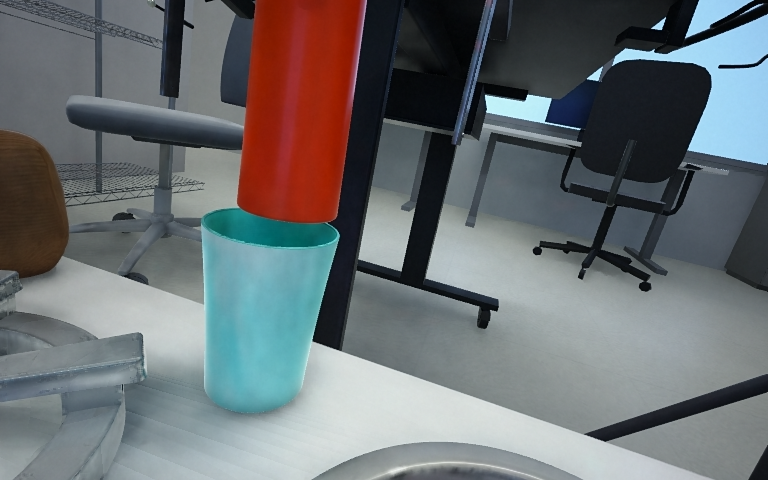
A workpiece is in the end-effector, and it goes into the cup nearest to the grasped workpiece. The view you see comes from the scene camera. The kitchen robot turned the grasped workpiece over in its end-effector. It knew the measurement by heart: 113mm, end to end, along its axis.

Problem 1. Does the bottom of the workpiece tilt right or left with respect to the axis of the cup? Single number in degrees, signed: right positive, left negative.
0.3

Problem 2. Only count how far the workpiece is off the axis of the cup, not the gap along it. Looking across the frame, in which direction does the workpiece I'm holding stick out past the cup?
To the right.

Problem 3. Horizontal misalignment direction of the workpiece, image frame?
right

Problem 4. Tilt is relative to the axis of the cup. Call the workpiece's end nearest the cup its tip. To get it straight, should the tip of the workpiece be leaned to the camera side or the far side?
Lean it 1.9° to the far side.
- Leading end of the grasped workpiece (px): [288, 211]
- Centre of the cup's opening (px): [274, 225]
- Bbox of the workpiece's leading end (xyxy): [236, 200, 336, 224]
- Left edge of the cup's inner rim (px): [205, 216]
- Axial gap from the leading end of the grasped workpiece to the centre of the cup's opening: 5.8 mm
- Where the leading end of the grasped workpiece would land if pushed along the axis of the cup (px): [286, 226]
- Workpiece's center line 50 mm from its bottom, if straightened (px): [307, 65]
